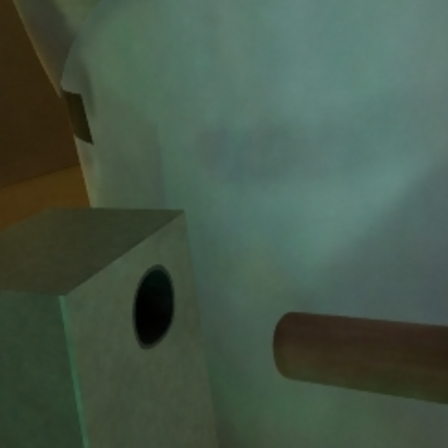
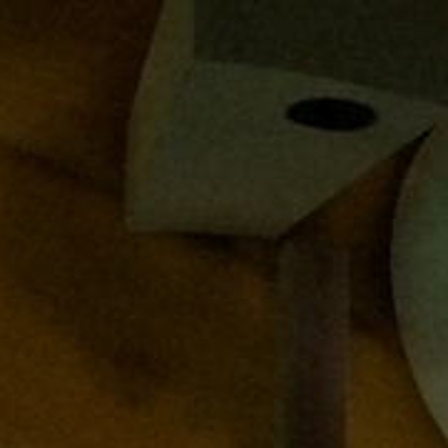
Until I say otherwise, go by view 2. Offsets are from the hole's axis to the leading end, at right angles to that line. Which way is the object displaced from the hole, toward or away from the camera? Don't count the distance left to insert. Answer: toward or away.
away
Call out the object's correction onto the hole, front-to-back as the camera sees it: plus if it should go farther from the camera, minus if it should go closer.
-2 mm
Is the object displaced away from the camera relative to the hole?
Yes
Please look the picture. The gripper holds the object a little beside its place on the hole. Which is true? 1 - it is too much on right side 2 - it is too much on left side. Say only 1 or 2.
2
